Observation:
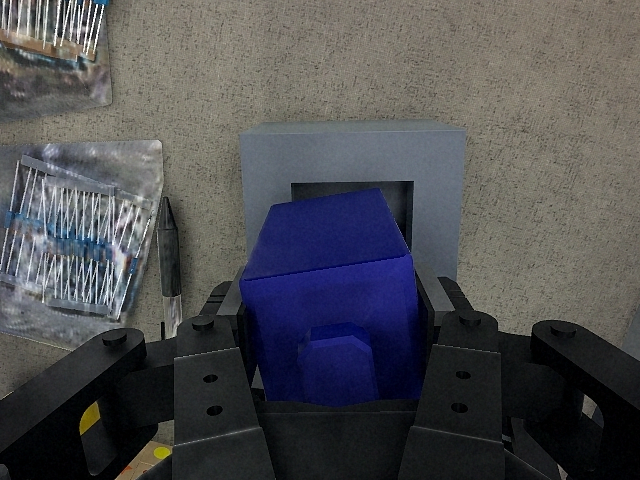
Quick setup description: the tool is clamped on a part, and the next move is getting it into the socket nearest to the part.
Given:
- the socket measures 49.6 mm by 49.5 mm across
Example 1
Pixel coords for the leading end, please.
(333, 247)

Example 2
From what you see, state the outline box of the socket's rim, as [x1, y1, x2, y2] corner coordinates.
[290, 180, 414, 296]

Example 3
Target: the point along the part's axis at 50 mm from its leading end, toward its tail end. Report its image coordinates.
(335, 300)

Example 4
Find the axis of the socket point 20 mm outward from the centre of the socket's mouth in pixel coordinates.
(355, 255)

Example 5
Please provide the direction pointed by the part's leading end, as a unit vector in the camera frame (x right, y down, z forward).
[0.01, -0.32, 0.95]

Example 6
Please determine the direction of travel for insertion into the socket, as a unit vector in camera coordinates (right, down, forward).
[0.01, -0.29, 0.96]

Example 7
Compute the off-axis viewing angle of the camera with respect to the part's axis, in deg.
19°

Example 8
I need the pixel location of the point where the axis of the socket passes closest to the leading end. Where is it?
(352, 242)

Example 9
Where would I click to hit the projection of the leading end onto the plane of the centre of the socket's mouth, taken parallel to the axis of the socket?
(333, 245)

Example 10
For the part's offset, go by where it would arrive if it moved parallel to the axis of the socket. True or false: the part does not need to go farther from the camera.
True

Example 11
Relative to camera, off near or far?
Far

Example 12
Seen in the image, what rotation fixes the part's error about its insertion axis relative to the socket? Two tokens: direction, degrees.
clockwise 8

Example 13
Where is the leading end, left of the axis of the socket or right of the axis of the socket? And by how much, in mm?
left, 8.0 mm

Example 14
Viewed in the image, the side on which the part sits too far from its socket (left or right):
Left

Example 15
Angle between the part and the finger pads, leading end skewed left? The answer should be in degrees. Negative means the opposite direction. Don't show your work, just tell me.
+1

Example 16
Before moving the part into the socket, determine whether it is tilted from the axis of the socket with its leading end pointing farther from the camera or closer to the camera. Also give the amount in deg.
closer, 2°

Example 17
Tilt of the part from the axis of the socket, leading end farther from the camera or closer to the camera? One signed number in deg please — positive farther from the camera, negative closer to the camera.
-2
